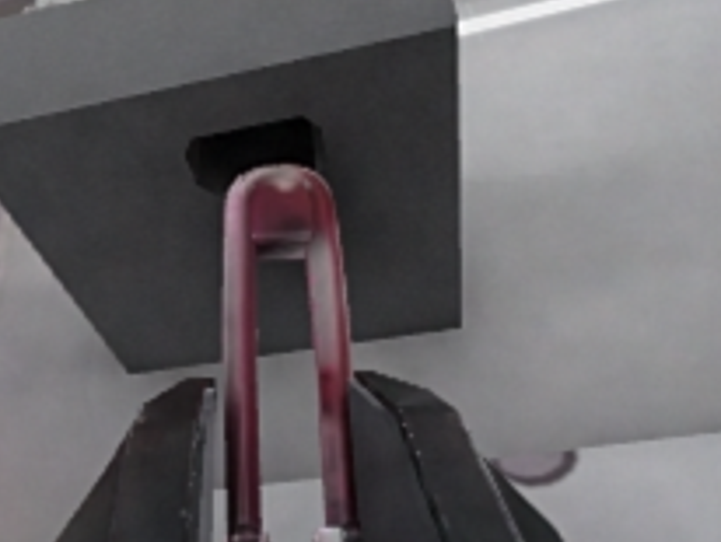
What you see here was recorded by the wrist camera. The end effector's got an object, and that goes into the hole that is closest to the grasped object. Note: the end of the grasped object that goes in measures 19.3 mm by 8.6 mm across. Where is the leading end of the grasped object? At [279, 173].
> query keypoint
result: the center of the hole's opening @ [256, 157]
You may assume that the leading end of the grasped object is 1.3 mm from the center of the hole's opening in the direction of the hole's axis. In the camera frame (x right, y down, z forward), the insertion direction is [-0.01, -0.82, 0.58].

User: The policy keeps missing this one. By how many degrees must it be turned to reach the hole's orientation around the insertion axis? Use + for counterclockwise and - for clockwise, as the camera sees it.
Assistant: 13.5°
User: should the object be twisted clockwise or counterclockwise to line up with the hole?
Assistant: counterclockwise
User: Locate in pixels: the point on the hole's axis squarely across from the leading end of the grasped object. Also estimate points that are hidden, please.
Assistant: [256, 162]
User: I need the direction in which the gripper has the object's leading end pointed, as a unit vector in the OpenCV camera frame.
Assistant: [-0.02, -0.91, 0.41]
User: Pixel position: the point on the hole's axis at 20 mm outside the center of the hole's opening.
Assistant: [256, 240]
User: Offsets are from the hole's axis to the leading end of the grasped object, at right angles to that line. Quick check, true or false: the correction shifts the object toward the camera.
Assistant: True
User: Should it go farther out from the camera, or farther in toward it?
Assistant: Farther in toward the camera, 2.6 mm.
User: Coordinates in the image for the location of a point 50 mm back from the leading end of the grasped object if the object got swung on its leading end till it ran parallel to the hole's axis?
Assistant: [287, 420]
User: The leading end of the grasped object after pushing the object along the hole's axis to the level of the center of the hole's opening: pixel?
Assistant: [278, 168]
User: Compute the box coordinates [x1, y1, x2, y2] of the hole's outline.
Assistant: [184, 115, 327, 194]
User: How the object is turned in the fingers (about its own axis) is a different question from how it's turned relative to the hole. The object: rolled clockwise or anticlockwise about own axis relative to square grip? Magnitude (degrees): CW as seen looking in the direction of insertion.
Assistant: Anticlockwise, 0.6°
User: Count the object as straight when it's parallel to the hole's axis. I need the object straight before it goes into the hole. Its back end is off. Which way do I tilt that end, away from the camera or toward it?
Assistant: Toward the camera.
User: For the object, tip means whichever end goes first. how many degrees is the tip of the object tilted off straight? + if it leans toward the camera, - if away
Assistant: +11.3°
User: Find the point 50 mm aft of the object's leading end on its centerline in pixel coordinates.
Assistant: [289, 446]
